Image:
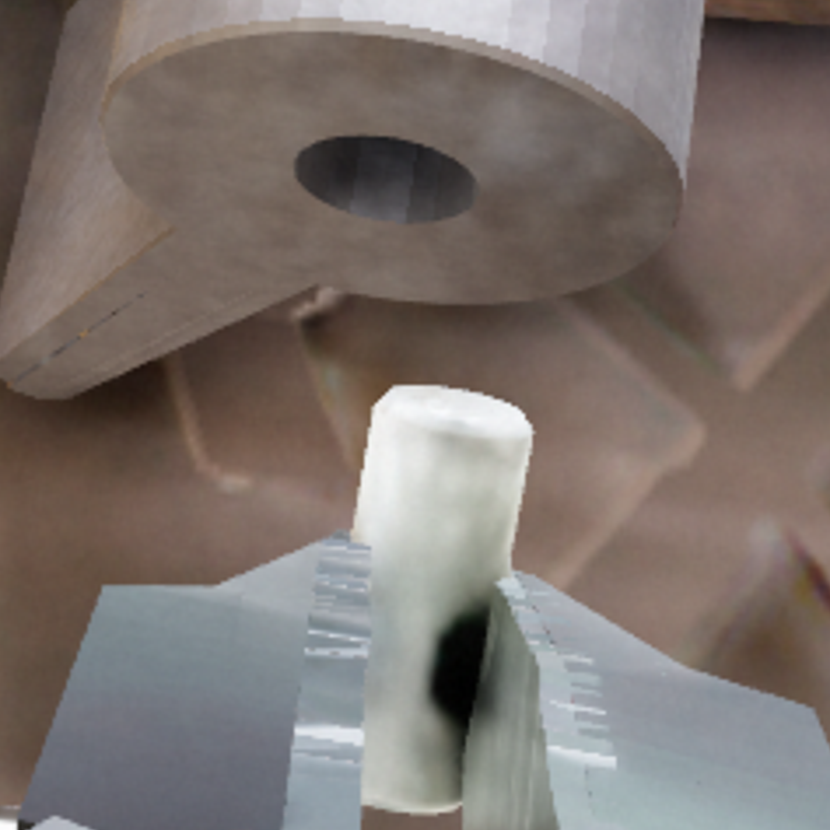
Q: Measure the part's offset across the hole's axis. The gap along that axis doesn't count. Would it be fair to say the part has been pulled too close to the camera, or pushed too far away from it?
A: pulled

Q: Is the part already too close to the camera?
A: Yes

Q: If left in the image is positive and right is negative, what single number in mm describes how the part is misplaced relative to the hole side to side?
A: -6.0 mm

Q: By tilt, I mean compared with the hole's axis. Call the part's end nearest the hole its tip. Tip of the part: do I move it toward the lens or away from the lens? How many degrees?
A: Away from the lens, 33.9°

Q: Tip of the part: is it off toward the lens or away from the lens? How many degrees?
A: Toward the lens, 33.9°

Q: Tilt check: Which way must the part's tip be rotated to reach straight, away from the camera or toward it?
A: The tip must be rotated 33.9° away from the camera.
